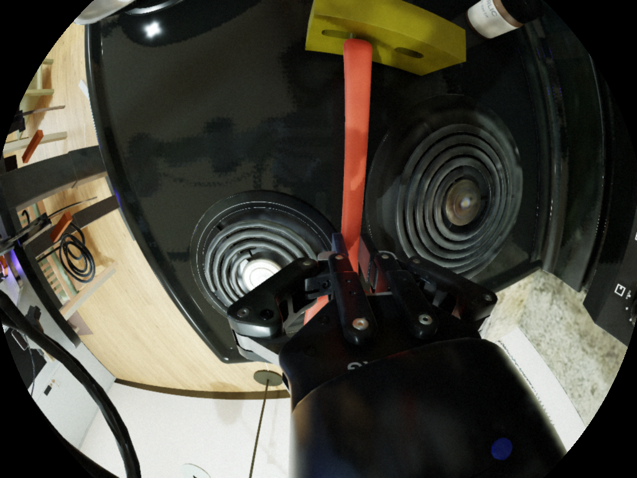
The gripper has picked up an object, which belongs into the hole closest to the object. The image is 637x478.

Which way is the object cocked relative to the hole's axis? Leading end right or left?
left
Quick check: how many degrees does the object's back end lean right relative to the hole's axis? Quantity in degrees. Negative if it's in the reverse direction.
4
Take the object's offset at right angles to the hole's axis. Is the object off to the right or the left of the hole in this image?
The right
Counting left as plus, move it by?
13.4 mm
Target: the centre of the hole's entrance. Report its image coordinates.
(338, 34)
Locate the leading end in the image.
(357, 40)
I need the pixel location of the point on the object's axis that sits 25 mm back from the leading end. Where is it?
(357, 70)
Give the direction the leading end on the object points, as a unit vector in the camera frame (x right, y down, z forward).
[0.02, -0.91, -0.40]
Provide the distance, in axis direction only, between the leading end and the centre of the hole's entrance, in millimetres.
3.8 mm
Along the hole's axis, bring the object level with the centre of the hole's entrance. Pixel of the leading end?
(358, 35)
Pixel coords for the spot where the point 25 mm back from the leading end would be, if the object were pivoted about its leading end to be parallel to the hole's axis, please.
(355, 70)
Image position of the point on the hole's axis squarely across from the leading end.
(338, 38)
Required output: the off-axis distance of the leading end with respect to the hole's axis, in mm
13.5 mm
